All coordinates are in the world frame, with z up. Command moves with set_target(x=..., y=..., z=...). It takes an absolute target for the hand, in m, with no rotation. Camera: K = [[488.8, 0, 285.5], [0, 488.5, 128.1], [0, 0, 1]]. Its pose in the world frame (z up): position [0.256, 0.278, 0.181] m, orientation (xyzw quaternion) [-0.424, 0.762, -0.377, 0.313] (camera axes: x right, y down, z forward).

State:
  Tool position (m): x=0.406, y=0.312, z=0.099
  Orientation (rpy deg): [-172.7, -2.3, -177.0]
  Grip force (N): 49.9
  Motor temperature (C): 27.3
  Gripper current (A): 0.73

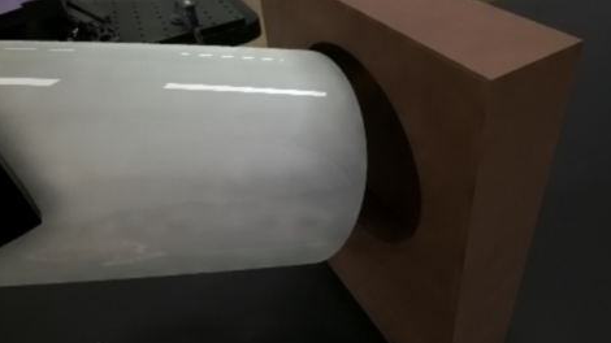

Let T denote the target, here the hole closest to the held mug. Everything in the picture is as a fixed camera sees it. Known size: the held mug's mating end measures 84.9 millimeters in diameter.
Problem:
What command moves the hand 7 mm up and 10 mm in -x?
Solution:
set_target(x=0.396, y=0.312, z=0.106)
